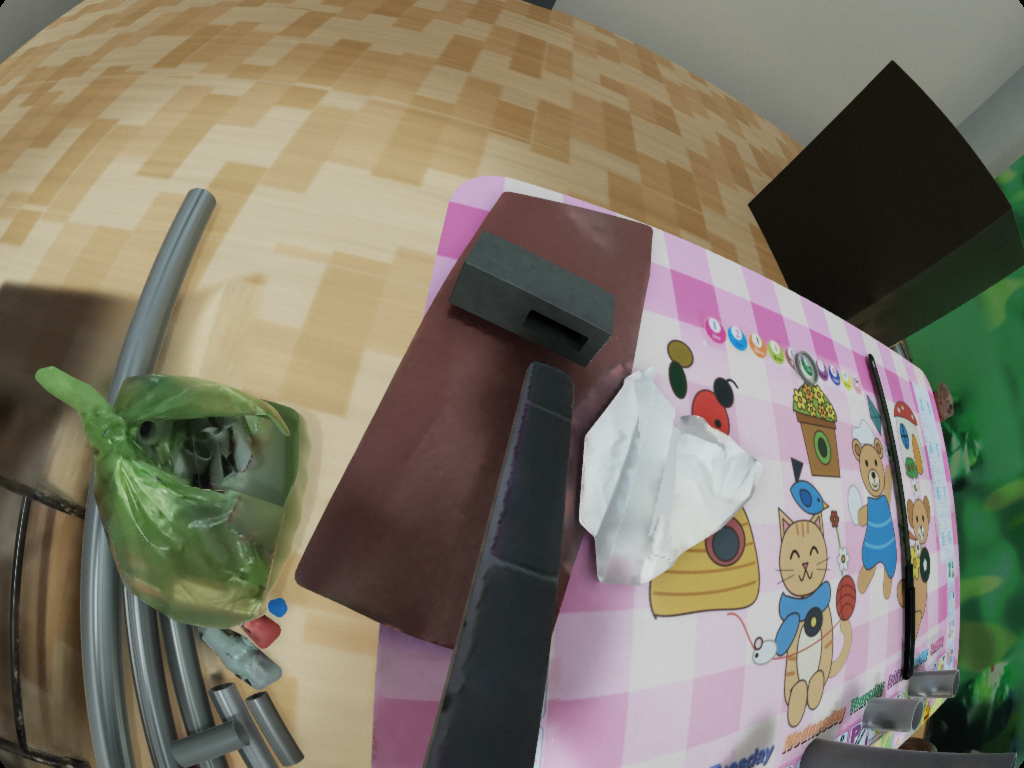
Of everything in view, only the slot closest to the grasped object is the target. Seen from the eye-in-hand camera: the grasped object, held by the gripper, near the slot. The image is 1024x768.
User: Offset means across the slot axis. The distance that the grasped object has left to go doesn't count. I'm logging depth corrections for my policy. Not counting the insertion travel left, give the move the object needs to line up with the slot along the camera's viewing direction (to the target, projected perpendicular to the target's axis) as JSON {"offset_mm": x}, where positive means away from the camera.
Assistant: {"offset_mm": -16.4}

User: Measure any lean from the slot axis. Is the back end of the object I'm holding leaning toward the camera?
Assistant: Yes.

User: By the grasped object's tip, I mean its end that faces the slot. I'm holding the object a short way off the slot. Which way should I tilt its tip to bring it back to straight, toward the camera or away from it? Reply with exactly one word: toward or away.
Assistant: toward

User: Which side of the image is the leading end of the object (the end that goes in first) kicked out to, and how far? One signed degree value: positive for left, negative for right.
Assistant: 1.7°
